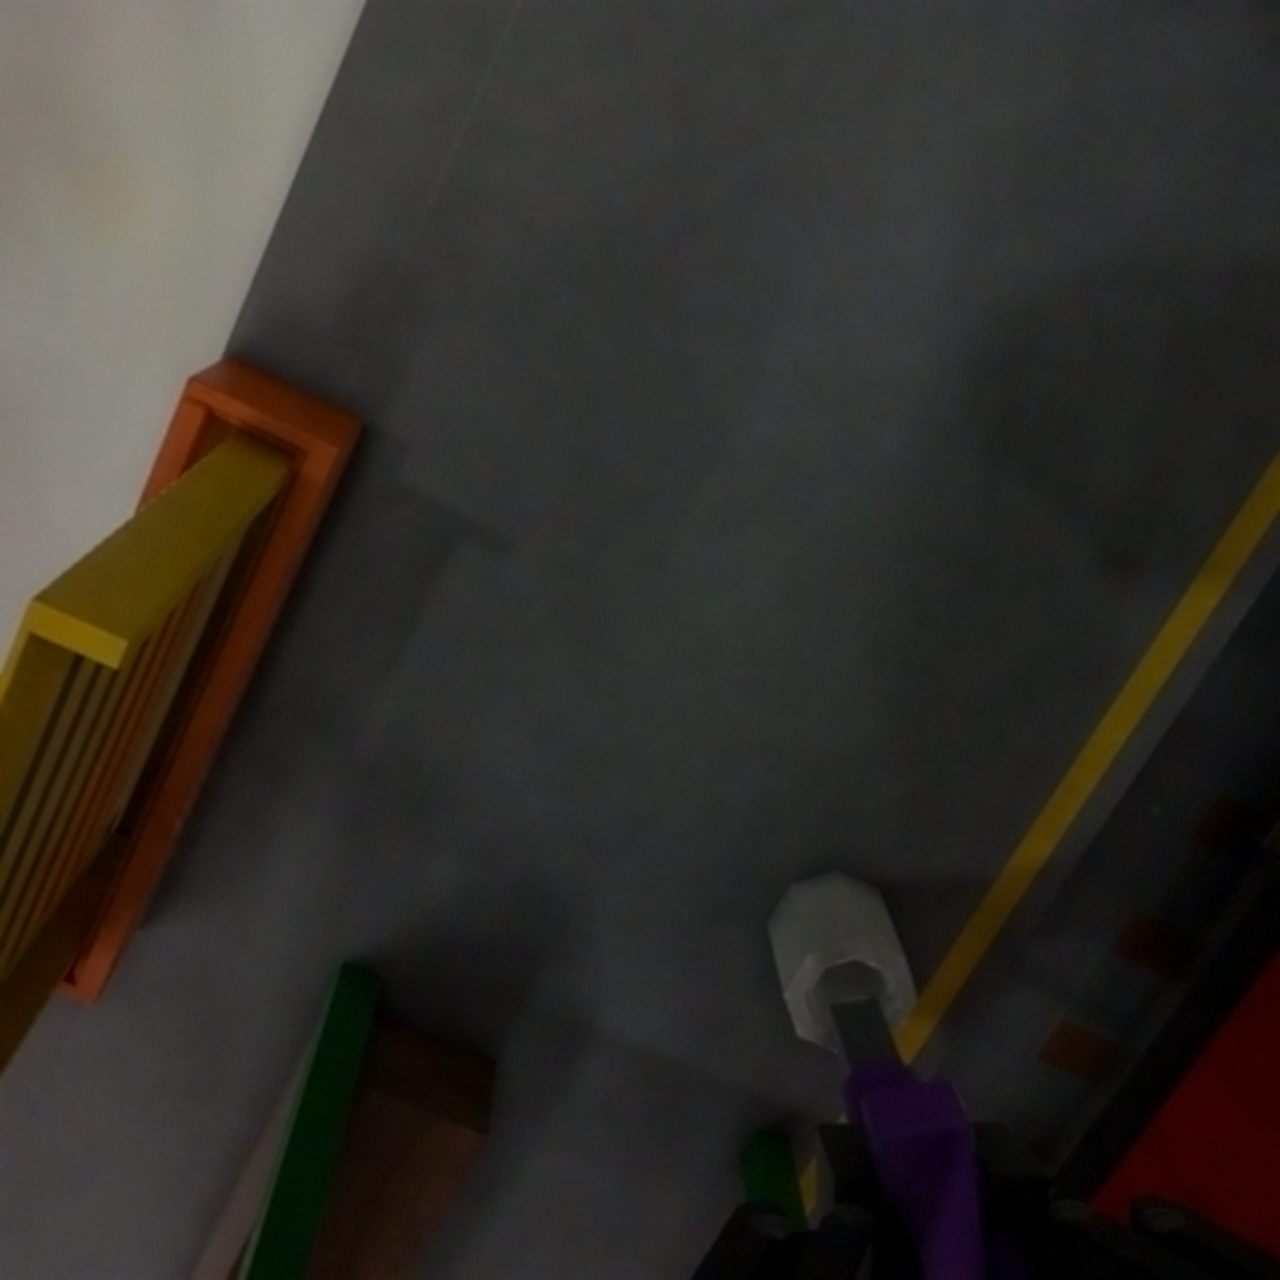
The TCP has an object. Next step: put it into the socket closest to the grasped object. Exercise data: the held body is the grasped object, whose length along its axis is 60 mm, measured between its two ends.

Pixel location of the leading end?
(852, 1013)

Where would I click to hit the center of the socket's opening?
(851, 998)

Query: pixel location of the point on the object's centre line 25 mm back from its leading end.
(883, 1097)

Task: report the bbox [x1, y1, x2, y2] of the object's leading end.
[829, 991, 875, 1035]

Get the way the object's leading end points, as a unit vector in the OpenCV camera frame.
[-0.03, -0.23, 0.97]

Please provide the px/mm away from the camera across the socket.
4.9

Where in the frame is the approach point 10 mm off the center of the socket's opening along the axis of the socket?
(862, 1032)

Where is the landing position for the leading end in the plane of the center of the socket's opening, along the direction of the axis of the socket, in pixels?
(841, 977)

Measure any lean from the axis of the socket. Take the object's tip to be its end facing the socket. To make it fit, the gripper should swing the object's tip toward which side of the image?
Right

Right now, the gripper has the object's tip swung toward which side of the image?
Left

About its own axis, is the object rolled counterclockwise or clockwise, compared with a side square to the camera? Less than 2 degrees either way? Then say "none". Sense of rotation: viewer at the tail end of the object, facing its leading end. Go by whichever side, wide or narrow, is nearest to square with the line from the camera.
Clockwise

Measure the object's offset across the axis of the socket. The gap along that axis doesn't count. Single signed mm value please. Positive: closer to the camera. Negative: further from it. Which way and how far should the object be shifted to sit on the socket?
-5

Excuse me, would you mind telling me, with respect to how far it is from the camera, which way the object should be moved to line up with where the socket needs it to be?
Farther from the camera

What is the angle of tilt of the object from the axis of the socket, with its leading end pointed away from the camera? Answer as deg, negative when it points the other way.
6

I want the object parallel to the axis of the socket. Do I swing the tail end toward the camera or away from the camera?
Away

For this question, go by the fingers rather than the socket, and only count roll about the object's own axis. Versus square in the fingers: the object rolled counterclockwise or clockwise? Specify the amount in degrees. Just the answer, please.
10 degrees counterclockwise
